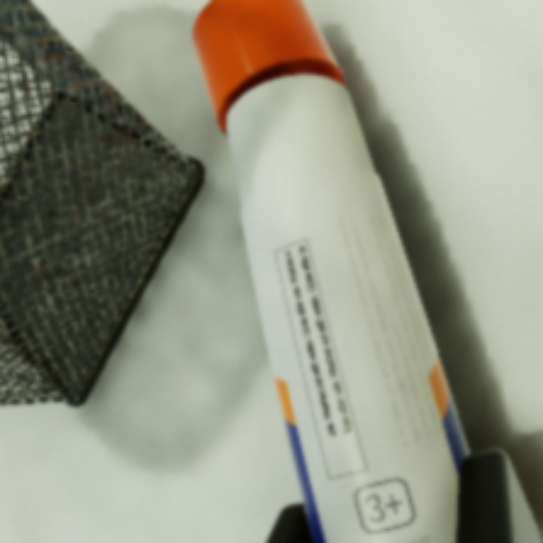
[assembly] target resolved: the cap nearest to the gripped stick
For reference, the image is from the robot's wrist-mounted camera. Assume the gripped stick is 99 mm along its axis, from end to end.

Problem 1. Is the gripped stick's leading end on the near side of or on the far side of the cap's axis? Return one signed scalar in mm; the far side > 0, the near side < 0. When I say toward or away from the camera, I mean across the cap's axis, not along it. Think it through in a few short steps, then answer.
Leading end at [289, 115], cap at [283, 105]
Gap along the axis ≈ 4.8 mm
Pushed straight in, it lands at [281, 97]
Its miss has a component of 8.1 px to the near side
Scale that way ≈ 2.88 px/mm
Offset = 8.1 / 2.88 = 2.8 mm
=> -2.8
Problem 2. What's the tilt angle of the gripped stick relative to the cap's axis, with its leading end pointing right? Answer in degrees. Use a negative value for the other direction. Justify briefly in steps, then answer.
Leading end at [289, 115]
50 mm back along its center line: [356, 369]
If it were straight, that would be at [394, 356]
The difference has a component of 40.2 px left
At about 6.37 px/mm, that's 40.2 / 6.37 = 6.3 mm
Its back end leans asin(6.3 / 50) = 7° that way, so its leading end points right
=> 7
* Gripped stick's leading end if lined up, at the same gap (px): [290, 123]
